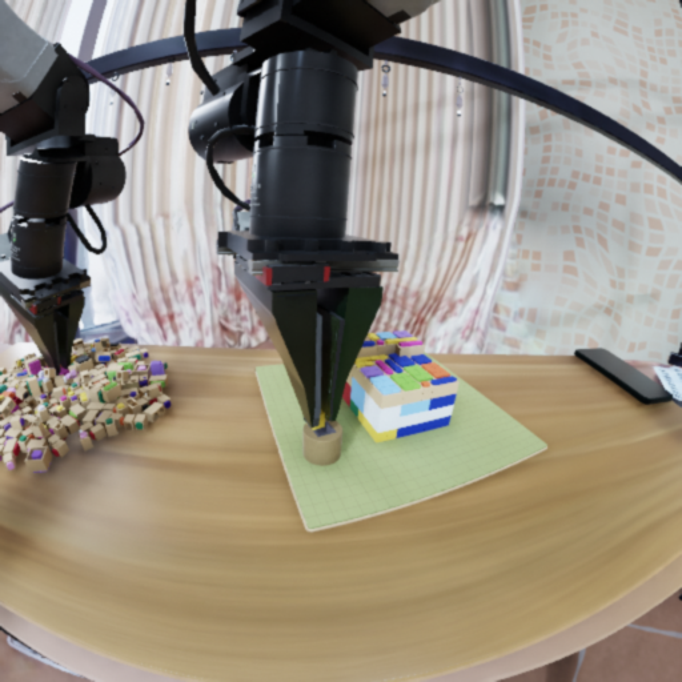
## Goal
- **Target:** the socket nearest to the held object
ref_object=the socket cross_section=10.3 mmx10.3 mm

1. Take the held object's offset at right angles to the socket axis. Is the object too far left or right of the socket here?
left

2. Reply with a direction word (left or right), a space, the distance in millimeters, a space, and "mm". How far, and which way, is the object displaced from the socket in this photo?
left 4.5 mm

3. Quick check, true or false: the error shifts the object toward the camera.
True

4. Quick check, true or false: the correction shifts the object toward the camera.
False

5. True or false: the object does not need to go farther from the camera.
False
